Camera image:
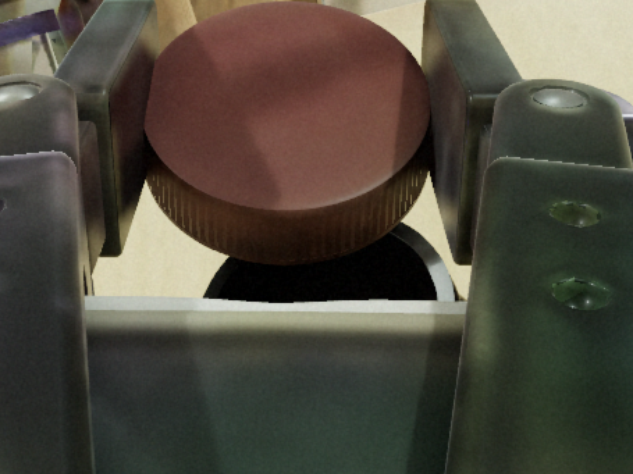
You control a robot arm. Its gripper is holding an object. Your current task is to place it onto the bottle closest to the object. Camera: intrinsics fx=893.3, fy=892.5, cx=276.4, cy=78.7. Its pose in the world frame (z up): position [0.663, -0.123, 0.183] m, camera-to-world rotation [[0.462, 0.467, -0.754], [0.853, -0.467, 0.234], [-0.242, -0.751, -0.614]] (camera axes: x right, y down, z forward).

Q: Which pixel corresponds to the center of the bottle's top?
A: (320, 307)

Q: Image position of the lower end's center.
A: (285, 144)

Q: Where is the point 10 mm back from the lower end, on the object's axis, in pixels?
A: (285, 96)

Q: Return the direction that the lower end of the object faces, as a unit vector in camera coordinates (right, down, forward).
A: [0.01, 0.71, 0.71]

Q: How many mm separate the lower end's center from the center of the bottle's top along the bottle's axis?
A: 8.9 mm

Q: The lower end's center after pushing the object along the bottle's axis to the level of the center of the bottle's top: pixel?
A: (299, 185)

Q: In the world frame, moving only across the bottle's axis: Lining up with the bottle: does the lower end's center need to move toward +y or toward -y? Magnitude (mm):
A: -y, 8.7 mm

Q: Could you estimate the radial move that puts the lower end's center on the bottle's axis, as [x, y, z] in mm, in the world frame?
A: [21.0, -8.7, 0.0]

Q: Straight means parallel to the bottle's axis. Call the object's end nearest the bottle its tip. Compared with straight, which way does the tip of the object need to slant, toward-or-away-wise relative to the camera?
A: Toward the camera

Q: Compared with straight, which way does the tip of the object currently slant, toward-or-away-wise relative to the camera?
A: Away from the camera

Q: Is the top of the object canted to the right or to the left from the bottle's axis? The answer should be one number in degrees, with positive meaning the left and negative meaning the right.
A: -12

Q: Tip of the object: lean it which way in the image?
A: Right

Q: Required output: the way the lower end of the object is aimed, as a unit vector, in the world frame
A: [-0.20, -0.15, -0.97]

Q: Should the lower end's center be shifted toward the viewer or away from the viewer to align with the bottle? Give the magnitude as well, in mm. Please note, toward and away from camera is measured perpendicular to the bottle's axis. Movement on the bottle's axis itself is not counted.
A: Toward, 22.6 mm

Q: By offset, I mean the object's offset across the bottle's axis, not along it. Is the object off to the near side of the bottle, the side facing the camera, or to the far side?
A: far

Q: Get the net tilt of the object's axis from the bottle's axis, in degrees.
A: 14°
